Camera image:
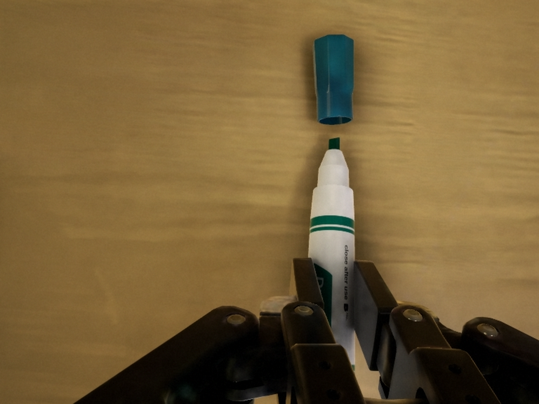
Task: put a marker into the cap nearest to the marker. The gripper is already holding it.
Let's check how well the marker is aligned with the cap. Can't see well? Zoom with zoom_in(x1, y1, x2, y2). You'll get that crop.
zoom_in(280, 70, 400, 190)
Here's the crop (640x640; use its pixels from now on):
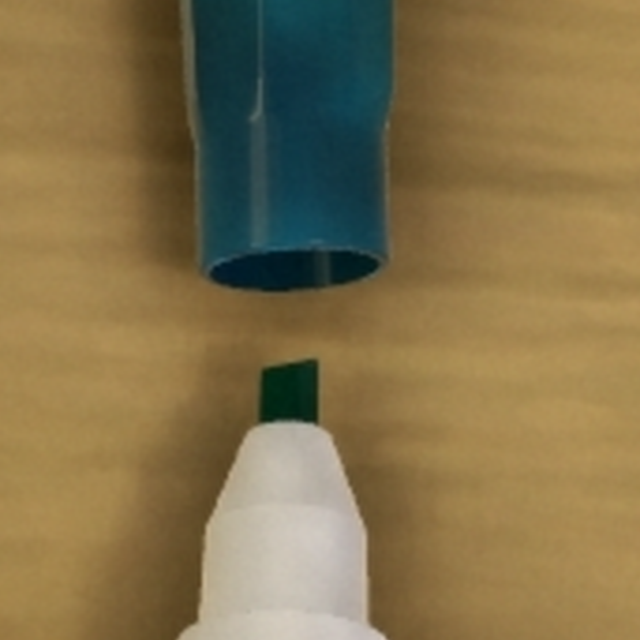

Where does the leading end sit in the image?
(295, 353)

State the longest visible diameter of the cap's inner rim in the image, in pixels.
171 px

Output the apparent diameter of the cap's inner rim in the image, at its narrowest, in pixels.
41 px

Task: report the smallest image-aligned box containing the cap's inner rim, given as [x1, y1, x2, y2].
[209, 248, 380, 290]

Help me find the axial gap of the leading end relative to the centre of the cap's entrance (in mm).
6 mm

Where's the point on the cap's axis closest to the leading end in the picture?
(296, 346)

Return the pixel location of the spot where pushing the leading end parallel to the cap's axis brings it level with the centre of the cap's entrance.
(292, 278)

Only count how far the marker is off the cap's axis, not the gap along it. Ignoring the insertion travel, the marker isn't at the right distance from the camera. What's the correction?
Bring it closer to the camera.

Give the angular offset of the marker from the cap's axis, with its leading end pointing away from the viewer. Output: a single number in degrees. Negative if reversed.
14

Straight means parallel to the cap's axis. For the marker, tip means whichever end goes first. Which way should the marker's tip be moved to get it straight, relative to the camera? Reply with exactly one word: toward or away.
toward
